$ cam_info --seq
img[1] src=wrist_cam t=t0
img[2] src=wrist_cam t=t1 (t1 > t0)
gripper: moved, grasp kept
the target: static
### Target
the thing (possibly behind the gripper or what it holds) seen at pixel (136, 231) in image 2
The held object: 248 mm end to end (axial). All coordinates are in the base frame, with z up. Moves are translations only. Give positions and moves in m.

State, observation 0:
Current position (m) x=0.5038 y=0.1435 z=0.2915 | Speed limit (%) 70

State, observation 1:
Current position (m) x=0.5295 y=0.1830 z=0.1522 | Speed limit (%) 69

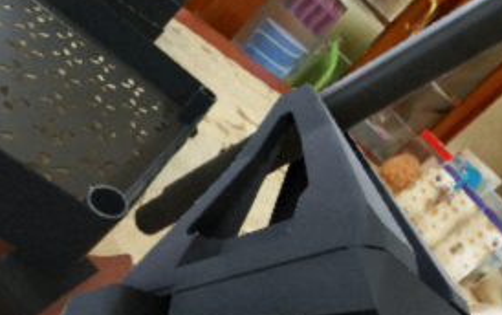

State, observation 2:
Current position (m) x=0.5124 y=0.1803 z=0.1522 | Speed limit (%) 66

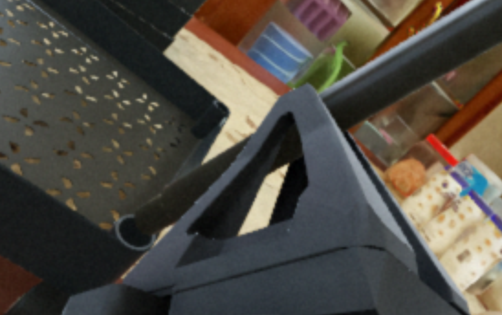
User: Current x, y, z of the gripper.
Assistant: x=0.5124 y=0.1803 z=0.1522
